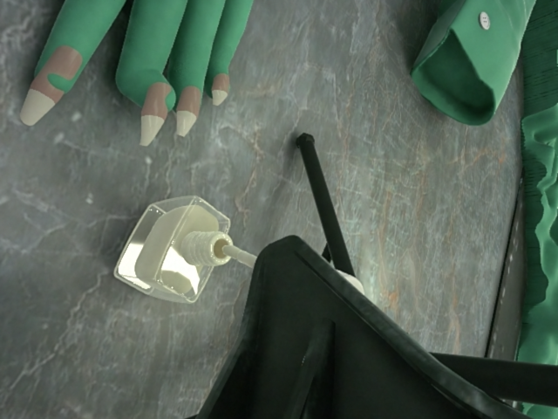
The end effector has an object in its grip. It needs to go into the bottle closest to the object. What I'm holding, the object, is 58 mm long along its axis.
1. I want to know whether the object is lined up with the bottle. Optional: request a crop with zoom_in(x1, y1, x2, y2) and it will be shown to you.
zoom_in(190, 200, 290, 300)
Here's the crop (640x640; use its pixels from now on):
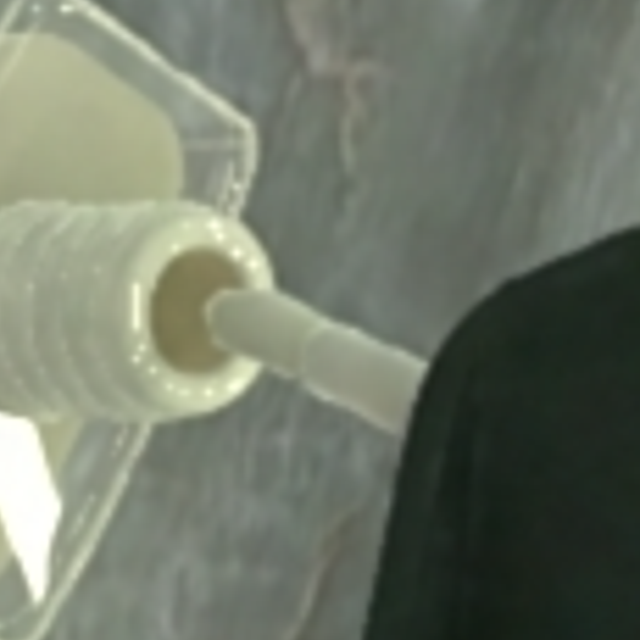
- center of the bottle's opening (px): [201, 311]
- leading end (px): [224, 306]
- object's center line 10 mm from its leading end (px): [327, 357]
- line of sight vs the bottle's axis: 40 degrees
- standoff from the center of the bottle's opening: 2.3 mm
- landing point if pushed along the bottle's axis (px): [195, 307]
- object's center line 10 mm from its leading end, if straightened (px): [354, 304]
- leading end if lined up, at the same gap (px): [230, 311]
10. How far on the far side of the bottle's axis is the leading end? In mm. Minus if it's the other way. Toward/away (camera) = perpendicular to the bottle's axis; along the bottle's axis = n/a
-0.4
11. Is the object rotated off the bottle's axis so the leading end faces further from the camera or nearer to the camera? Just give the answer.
further
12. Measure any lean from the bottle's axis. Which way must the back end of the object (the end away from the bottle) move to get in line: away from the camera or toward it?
Away from the camera
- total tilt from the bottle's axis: 17 degrees
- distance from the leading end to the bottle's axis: 0.5 mm
